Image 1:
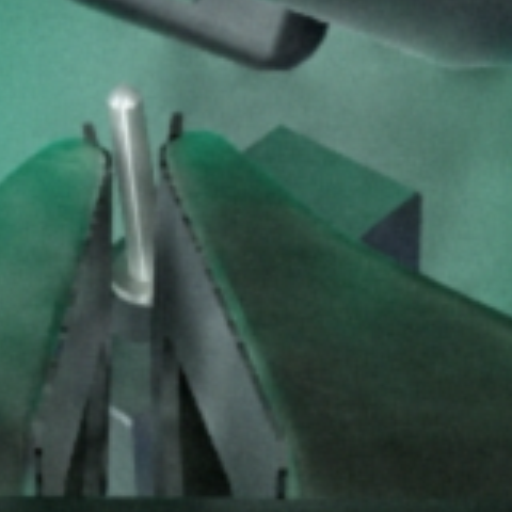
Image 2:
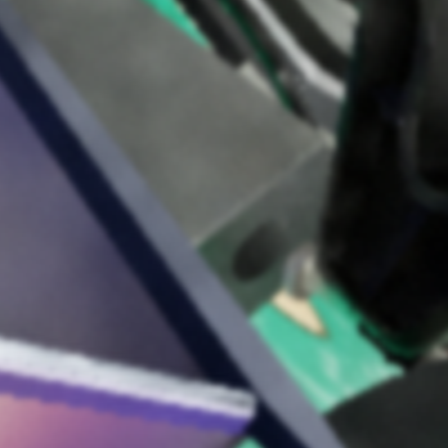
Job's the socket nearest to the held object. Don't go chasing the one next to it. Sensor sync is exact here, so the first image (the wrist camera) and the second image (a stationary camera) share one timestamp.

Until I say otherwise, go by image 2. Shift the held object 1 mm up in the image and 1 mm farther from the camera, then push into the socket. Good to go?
No. That move goes the wrong way. Tilt the held object's rear end 2° down in the image and 3° closer to the camera, pivoting on its leading end. Shift the held object 1 mm down in the image and 1 mm farther from the camera. Then guide it straight in.
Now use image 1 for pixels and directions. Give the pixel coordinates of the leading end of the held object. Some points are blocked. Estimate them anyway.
(151, 290)
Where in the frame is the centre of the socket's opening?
(147, 314)
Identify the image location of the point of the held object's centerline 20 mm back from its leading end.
(122, 84)
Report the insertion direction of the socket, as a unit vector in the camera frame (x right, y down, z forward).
[0.05, 0.86, 0.51]
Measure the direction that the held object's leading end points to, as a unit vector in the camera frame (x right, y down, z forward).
[0.11, 0.84, 0.53]
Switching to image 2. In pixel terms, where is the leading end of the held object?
(295, 260)
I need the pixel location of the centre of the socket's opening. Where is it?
(261, 250)
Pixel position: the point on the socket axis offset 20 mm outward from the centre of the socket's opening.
(423, 380)
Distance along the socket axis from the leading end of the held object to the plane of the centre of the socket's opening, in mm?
4 mm
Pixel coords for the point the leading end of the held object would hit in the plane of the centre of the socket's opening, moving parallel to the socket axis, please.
(265, 236)
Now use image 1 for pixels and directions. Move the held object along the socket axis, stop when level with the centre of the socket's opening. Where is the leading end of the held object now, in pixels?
(153, 327)
